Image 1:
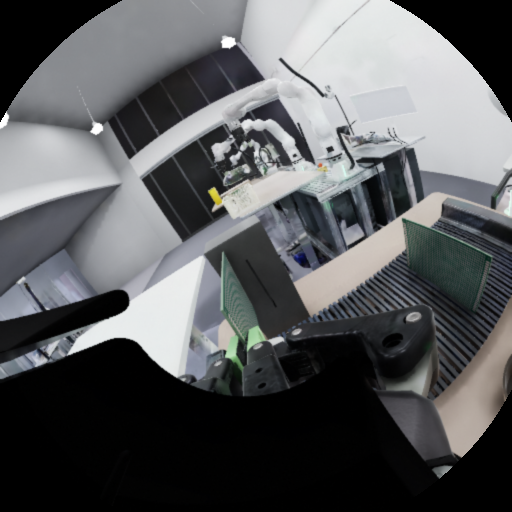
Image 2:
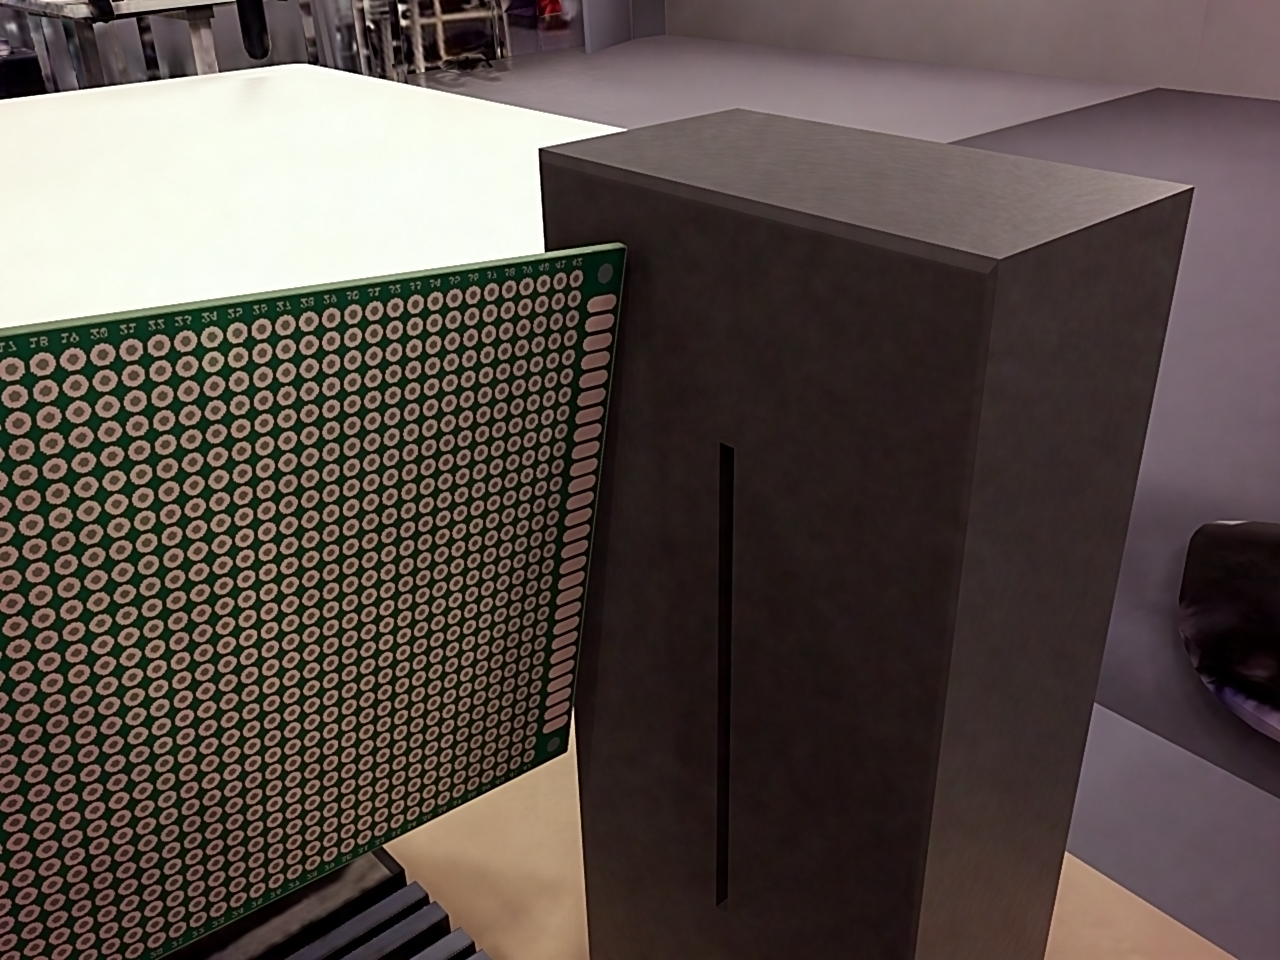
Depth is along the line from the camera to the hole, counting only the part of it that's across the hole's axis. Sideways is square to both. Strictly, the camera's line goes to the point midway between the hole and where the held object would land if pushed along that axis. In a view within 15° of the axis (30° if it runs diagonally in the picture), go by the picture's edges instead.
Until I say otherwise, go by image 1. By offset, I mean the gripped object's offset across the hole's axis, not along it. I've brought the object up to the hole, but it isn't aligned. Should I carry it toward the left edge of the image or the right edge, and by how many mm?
The right edge, 25 mm

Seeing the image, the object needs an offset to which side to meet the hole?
The right

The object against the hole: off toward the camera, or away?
toward the camera

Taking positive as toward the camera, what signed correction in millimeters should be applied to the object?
-17 mm

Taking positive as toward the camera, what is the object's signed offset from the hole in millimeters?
+17 mm

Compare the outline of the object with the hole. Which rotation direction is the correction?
Counterclockwise

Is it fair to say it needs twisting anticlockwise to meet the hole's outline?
Yes

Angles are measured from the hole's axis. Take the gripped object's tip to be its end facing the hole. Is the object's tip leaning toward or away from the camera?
It's leaning away from the camera.
